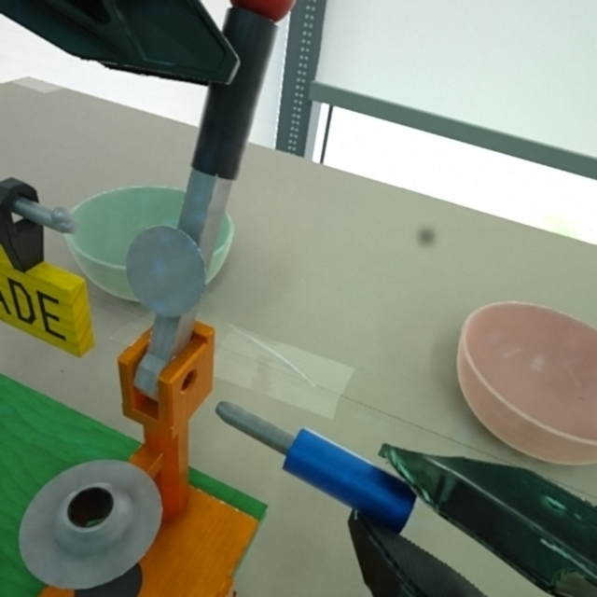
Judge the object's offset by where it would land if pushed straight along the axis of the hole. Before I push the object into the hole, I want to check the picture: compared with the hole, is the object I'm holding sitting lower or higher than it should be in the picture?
lower
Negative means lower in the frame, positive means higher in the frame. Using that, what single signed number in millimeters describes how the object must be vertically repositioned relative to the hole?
+2.9 mm
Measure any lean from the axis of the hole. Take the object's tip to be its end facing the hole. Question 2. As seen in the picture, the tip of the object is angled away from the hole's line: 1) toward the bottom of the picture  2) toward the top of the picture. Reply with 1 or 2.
2
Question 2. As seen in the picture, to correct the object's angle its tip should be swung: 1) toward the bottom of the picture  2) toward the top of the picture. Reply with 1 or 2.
1
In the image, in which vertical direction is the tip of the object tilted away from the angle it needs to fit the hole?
Up
